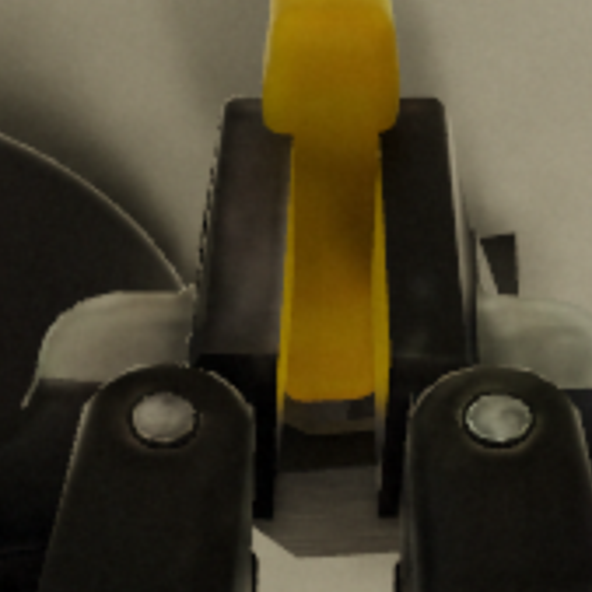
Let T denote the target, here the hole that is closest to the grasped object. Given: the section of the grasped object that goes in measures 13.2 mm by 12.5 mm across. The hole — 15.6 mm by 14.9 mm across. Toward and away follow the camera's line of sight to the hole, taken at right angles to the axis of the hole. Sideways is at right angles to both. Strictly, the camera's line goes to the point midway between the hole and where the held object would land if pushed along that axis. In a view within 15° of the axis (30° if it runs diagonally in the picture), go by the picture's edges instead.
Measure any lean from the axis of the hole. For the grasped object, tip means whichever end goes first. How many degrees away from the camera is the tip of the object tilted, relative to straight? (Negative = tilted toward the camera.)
-10°

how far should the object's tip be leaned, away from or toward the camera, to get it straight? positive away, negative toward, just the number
+10°

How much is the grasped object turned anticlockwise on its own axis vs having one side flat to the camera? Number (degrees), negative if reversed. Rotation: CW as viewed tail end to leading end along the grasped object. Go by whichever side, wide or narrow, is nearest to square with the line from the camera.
2

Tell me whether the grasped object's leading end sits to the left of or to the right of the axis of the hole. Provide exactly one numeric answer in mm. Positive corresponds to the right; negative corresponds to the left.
-3

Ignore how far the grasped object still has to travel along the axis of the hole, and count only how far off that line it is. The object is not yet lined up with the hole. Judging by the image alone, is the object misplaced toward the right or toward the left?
Toward the left

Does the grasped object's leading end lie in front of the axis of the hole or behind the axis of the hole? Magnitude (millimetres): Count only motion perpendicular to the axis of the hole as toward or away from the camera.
0 mm

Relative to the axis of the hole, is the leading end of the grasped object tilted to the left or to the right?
Left

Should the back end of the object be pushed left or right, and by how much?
Left, 22°

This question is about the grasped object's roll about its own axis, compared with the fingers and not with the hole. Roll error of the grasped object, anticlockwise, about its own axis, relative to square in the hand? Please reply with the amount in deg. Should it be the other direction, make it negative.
2

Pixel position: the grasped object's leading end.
(327, 375)

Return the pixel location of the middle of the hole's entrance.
(350, 362)

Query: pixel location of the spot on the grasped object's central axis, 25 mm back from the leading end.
(329, 222)

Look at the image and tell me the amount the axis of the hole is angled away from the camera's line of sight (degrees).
25°

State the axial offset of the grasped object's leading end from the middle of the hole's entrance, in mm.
2 mm

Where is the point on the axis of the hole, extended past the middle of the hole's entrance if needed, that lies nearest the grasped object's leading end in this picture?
(347, 358)

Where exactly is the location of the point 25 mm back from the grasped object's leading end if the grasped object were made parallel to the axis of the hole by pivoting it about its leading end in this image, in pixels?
(265, 292)

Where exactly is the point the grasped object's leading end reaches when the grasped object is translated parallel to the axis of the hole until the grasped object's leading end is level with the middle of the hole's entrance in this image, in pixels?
(330, 379)

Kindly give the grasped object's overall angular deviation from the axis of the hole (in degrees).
24°
